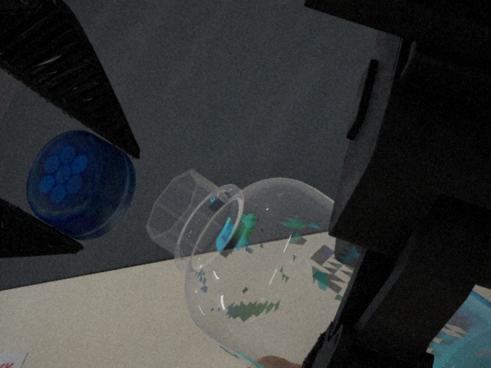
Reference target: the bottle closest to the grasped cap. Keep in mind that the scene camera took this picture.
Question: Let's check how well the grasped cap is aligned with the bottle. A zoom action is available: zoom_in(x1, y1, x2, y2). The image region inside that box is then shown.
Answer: zoom_in(0, 110, 220, 330)
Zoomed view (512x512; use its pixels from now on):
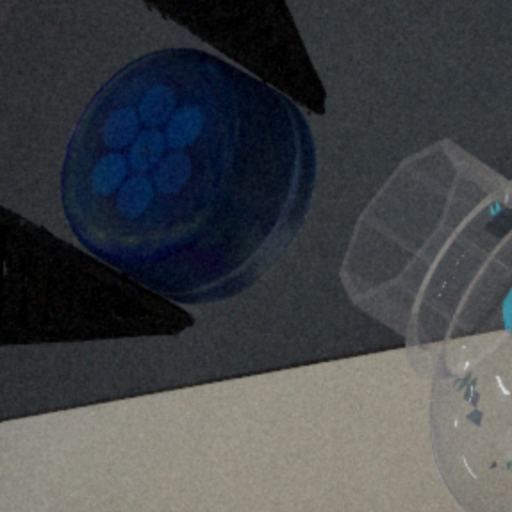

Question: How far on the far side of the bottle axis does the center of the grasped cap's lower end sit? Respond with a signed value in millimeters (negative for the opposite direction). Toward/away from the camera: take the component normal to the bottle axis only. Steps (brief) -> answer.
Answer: Leading end at [223, 195], bottle at [400, 220]
Gap along the axis ≈ 19.8 mm
Pushed straight on, it lands at [337, 269]
Its miss has a component of 24.8 px to the far side
Scale that way ≈ 2.95 px/mm
Offset = 24.8 / 2.95 = 8.4 mm
=> 8.4

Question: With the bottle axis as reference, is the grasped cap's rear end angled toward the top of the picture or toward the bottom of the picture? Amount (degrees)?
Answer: 2 deg down

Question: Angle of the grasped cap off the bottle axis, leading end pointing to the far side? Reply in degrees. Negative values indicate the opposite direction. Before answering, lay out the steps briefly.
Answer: If it were straight, the grasped cap would be seen about 69° from end-on
It's seen about 44° from end-on
Its rear end leans 69 - 44 = 25° to the near side, so its leading end points to the far side
=> 25

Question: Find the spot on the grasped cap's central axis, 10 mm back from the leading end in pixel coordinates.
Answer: [177, 168]

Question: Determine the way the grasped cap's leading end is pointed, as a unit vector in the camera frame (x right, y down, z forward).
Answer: [0.52, 0.35, 0.78]

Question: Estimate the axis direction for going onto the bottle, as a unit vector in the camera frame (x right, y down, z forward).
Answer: [0.74, 0.52, 0.43]

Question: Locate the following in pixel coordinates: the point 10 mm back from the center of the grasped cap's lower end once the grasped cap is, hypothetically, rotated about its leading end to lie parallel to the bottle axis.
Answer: [164, 156]

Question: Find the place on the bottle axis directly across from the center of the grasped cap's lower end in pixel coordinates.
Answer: [285, 143]
